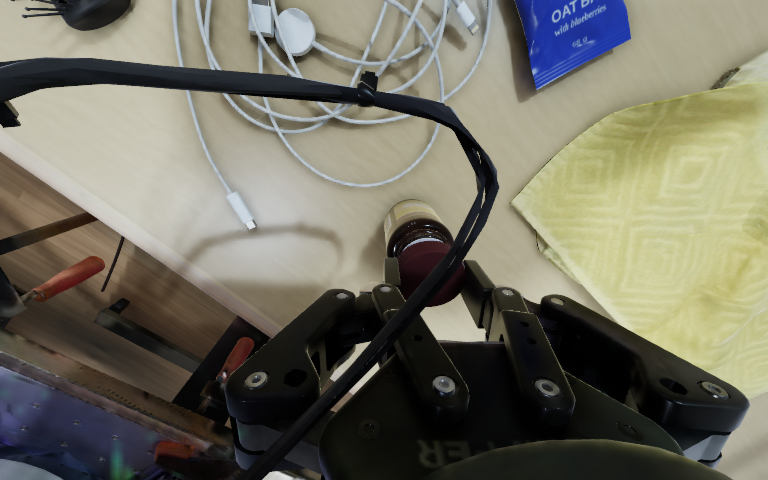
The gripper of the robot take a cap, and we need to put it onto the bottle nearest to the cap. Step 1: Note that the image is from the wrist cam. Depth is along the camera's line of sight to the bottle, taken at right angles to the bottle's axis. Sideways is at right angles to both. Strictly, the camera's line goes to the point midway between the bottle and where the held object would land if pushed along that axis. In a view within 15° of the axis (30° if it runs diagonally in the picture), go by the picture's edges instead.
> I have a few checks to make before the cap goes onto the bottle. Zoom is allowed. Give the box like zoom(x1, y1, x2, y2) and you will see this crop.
zoom(390, 220, 500, 330)
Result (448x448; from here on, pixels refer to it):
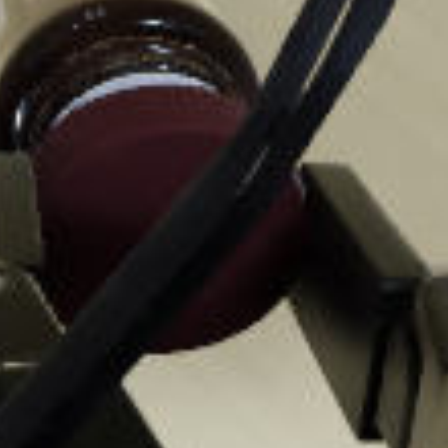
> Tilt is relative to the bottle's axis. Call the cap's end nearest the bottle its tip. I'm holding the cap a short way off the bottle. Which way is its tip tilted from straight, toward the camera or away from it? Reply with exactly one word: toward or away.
toward
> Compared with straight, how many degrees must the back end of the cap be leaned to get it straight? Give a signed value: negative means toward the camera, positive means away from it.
-10°
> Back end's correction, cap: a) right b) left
a
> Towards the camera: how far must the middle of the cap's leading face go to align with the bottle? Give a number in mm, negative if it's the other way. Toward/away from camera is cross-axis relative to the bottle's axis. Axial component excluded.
0.2
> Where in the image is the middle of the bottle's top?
(149, 185)
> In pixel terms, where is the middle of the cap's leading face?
(154, 202)
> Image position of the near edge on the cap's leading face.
(108, 92)
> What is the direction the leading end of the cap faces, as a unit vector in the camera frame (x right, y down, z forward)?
[0.00, -0.53, 0.85]
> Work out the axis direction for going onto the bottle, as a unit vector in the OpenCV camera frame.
[-0.03, -0.34, 0.94]
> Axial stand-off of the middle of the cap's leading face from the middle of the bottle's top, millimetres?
5.5 mm
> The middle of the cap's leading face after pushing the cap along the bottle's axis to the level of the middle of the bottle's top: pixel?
(148, 186)
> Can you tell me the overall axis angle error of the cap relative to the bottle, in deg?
12°
